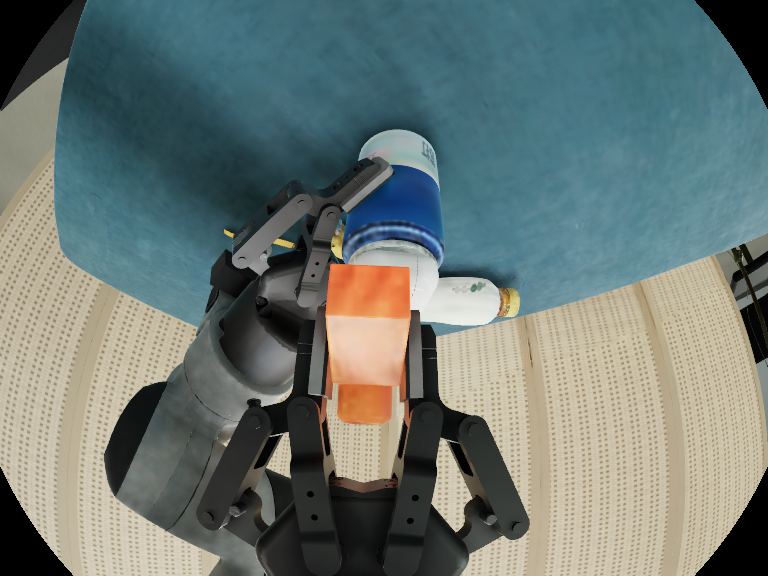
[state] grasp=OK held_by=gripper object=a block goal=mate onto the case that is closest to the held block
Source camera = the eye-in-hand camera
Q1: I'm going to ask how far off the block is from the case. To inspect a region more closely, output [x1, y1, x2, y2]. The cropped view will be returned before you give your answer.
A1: [150, 120, 450, 420]
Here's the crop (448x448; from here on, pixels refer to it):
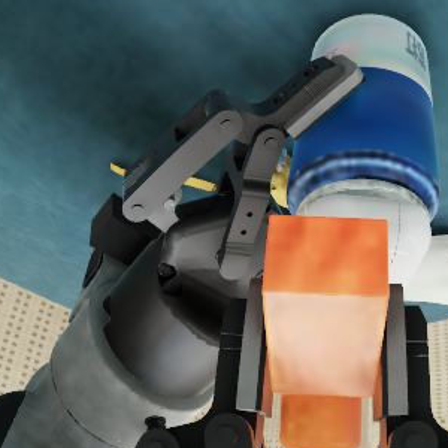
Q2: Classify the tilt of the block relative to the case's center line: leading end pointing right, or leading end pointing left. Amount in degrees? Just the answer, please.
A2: Left, 1°
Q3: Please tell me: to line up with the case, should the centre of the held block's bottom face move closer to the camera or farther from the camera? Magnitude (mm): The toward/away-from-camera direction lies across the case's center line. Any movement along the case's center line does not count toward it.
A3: Farther, 24.1 mm
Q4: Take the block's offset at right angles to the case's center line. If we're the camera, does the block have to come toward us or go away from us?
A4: away from us
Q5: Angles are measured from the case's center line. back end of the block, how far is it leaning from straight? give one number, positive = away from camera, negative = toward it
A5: +7°
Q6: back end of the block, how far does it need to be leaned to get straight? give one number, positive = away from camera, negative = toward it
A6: -7°
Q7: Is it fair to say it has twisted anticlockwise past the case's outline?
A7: Yes
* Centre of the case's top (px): (361, 275)
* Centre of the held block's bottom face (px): (327, 260)
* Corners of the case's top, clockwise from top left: (318, 243), (420, 252), (394, 301), (312, 294)
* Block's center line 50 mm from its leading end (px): (321, 425)
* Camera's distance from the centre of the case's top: 16.0 cm
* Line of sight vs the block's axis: 69°
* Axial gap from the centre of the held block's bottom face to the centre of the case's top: 7.2 mm
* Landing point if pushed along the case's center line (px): (328, 240)
